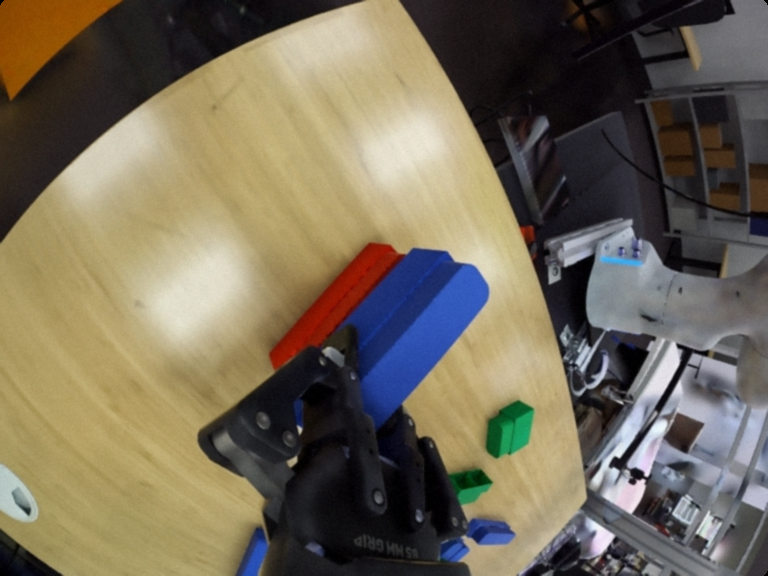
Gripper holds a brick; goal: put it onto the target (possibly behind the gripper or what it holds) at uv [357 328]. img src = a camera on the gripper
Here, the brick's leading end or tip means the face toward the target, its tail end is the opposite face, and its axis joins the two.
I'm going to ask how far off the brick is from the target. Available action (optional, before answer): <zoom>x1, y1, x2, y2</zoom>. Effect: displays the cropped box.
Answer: <zoom>190, 180, 460, 450</zoom>
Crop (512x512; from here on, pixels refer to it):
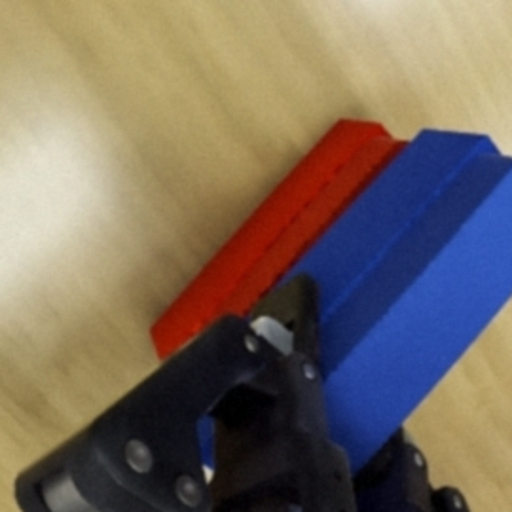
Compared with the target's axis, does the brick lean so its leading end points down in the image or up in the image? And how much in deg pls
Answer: 1 degree down
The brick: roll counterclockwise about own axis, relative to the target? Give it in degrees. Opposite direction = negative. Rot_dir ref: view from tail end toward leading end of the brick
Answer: -1
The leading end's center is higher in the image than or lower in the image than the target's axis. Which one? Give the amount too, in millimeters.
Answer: 0.5 mm higher
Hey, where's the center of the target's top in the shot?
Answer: (317, 282)
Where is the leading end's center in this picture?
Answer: (329, 290)
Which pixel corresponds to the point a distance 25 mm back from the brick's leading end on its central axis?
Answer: (359, 312)
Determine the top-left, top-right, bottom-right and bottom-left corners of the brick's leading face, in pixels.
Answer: (423, 127), (472, 188), (237, 447), (170, 398)
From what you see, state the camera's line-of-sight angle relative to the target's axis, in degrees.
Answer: 28
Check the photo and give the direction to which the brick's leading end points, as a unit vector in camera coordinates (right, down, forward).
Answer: [-0.42, -0.15, 0.89]
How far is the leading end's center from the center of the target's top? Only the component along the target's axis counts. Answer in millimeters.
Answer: 10.9 mm
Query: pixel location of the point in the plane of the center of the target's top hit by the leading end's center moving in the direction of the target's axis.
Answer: (317, 281)
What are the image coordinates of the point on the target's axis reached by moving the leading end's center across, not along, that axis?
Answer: (329, 291)
